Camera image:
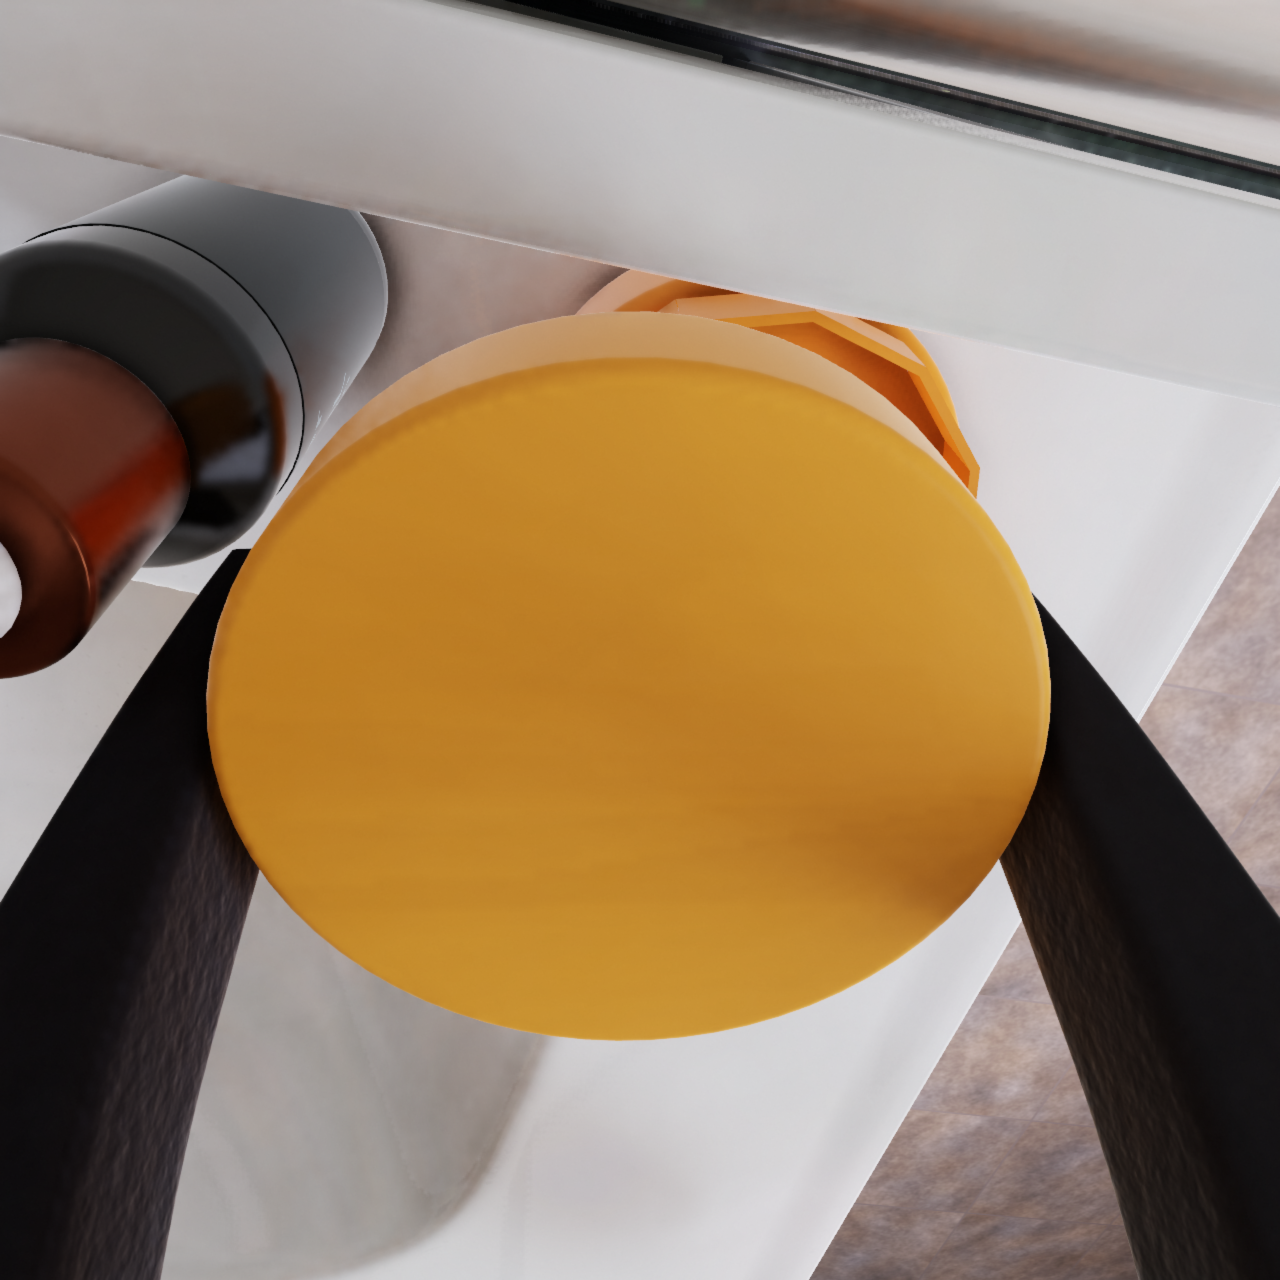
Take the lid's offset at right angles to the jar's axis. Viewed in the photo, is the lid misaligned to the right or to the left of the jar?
Left

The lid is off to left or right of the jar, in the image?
Left

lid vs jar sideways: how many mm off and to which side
17.4 mm, left

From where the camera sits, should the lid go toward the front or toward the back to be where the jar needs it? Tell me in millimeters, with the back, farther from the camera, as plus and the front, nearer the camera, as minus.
+11.1 mm
